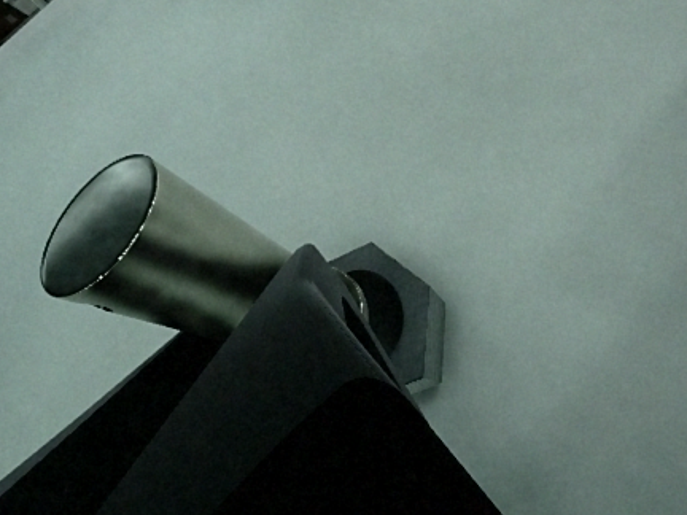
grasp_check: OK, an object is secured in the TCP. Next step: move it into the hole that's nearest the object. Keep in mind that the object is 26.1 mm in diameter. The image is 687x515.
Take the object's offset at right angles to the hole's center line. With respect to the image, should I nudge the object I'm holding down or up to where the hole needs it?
up
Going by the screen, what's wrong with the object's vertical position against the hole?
It's low
